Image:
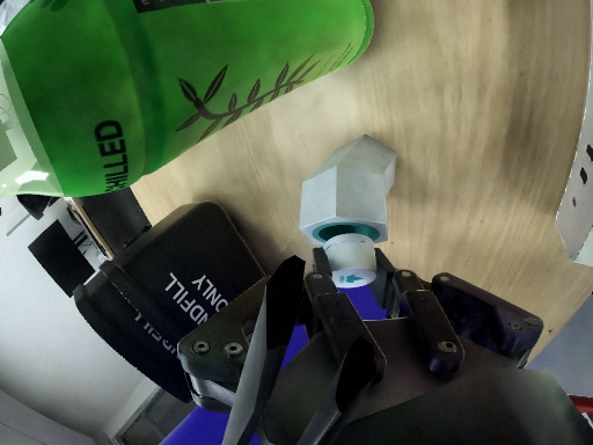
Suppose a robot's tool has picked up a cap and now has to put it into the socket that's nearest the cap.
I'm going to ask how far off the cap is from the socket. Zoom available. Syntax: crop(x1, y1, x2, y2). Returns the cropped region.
crop(300, 190, 430, 320)
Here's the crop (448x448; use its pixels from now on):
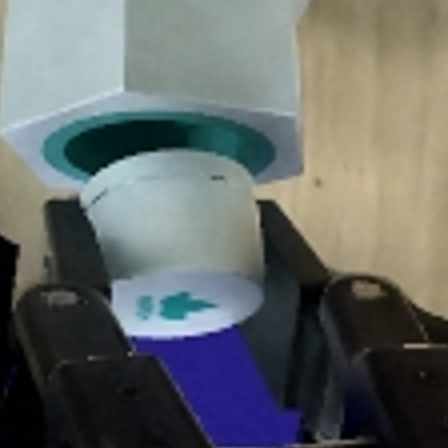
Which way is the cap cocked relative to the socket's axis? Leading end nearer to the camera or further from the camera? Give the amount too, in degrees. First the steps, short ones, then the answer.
If it were straight, the cap would be seen about 72° from end-on
It's seen about 62° from end-on
Its rear end leans 72 - 62 = 10° nearer to the camera, so its leading end points further from the camera
Answer: further, 10 degrees
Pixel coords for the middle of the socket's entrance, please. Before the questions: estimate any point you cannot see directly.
[158, 156]
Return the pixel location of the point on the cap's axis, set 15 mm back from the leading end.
[174, 275]
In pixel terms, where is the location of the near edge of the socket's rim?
[158, 119]
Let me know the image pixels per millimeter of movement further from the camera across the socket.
2.0
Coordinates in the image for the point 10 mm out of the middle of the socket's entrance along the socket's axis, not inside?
[157, 210]
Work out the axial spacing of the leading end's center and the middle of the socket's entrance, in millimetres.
8.0 mm
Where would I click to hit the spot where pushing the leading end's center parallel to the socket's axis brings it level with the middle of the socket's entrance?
[168, 150]
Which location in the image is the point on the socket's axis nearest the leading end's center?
[157, 199]
